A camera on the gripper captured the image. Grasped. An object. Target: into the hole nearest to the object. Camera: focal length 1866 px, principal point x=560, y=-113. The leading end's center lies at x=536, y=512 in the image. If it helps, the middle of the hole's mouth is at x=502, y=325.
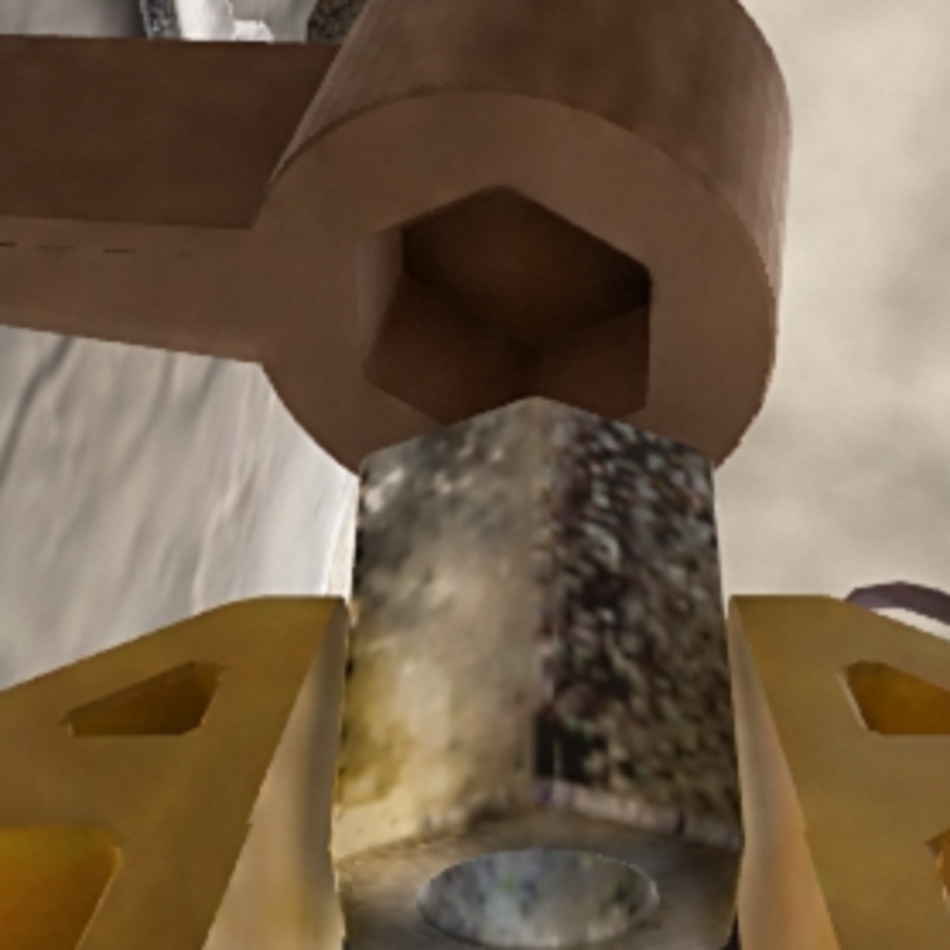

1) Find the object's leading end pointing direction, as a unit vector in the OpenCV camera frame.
[-0.01, -0.63, 0.77]
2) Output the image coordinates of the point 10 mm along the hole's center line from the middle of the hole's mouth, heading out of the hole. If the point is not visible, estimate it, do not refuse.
x=471, y=433
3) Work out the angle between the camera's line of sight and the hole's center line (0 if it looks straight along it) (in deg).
39 deg
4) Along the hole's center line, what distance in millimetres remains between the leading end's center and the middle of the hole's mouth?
20.2 mm
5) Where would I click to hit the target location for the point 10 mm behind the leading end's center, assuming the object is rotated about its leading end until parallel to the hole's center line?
x=501, y=666
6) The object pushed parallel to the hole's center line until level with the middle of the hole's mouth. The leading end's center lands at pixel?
x=591, y=277
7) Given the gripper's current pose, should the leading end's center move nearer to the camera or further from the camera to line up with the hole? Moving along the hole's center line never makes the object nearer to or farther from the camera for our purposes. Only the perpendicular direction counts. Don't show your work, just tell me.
Further
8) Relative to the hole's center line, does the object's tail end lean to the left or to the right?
Right
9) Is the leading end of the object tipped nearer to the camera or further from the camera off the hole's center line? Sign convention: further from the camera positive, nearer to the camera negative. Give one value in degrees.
-13
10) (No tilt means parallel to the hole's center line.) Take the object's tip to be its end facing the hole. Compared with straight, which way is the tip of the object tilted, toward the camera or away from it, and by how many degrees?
Toward the camera, 13°
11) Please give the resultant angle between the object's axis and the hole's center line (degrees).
18 deg
